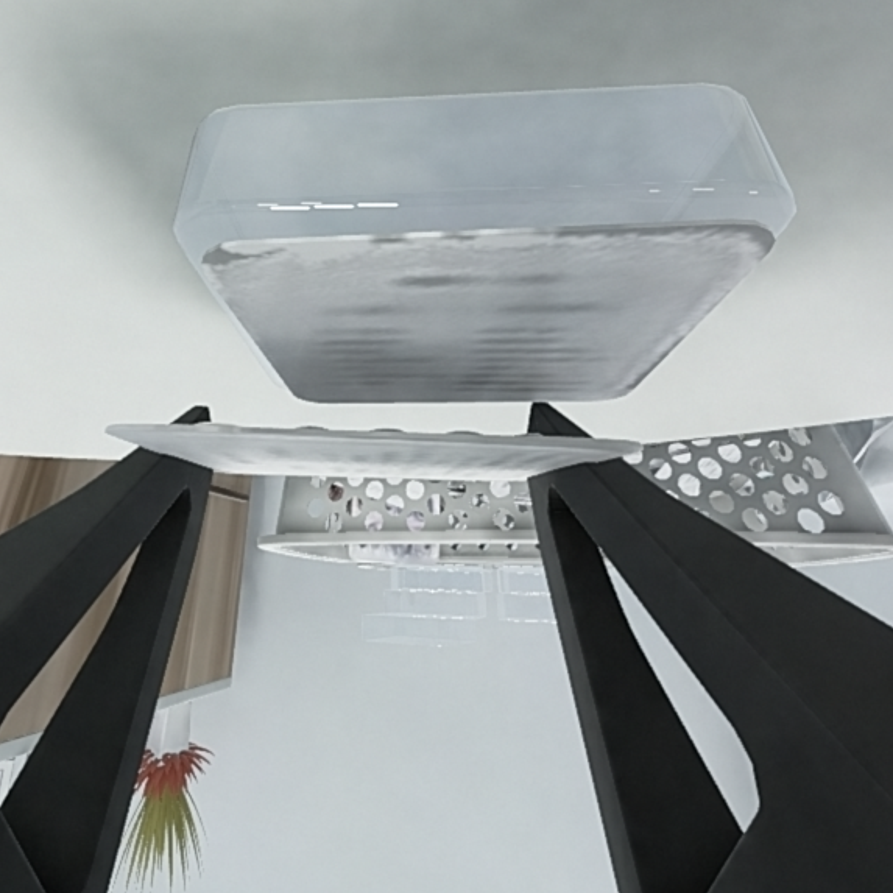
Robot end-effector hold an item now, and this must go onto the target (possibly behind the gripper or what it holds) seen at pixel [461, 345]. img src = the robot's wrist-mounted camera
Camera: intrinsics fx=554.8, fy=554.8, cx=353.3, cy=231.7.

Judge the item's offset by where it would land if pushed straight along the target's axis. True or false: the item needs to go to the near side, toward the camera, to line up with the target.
True

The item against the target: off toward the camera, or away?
away

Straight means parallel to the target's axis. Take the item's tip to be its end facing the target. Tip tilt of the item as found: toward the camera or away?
As found, the tip is tilted 5° toward the camera.

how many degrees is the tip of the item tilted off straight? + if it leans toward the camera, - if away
+5°

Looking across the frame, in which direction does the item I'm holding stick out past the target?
To the left.
